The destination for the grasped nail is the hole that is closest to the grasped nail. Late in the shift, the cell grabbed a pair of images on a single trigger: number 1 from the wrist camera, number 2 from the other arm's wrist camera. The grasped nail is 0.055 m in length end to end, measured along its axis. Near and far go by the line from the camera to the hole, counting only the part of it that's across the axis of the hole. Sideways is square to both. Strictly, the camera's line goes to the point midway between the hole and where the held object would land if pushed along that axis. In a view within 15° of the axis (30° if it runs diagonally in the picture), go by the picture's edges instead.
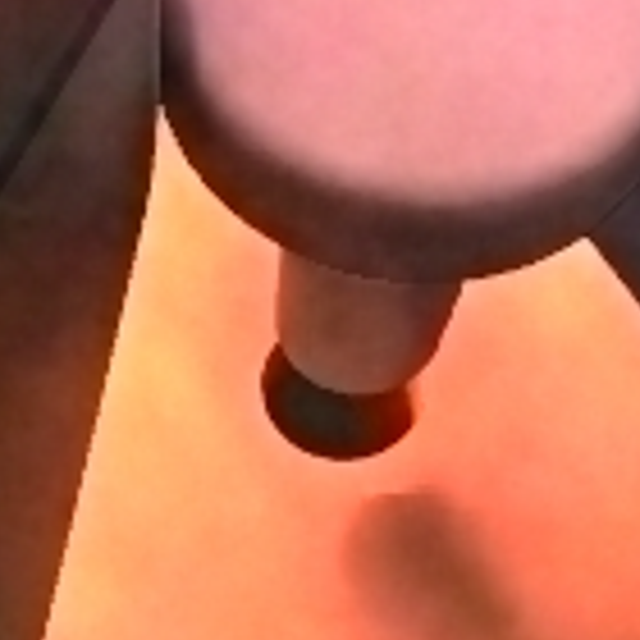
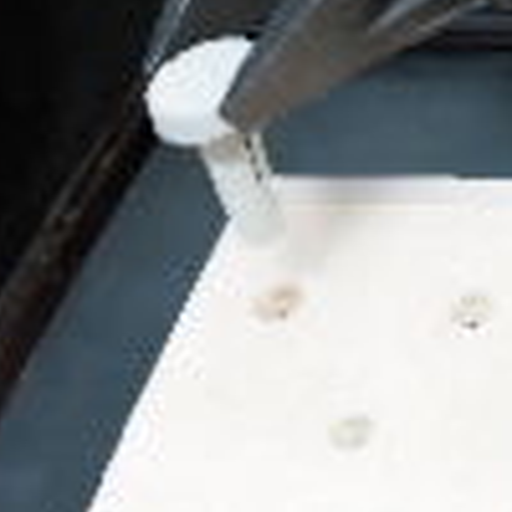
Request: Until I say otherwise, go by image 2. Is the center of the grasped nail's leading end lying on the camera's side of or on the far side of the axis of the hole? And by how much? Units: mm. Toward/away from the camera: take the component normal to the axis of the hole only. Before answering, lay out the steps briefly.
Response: Image 2: leading end at (262, 230), hole at (277, 301)
Image 1: leading end at (359, 320), hole at (343, 385)
Let g be the gap along the axis, d the offset away from image 2's camera, and s the offset to the right in image 2
s ≈ 2.9 mm
In image 2 it looks 20.1 mm out along the axis: 0.76 g + 0.65 d = 20.1
In image 1 it looks 0.1 mm across the axis (right is positive): 0.97 d - 0.25 s = 0.1
Solving: g = 25.7 mm, d = 0.9 mm
Answer: 0.9 mm to the far side
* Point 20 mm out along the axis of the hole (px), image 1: (359, 312)
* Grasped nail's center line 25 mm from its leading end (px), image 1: (388, 190)
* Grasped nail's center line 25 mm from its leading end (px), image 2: (237, 162)
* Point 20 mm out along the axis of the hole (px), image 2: (258, 251)
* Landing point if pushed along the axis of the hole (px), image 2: (285, 295)
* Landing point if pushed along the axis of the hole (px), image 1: (338, 413)

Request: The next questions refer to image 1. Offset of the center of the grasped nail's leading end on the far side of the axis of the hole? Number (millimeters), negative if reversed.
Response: -3.0

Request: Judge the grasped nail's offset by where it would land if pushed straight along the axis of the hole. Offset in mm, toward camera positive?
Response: 3.0 mm
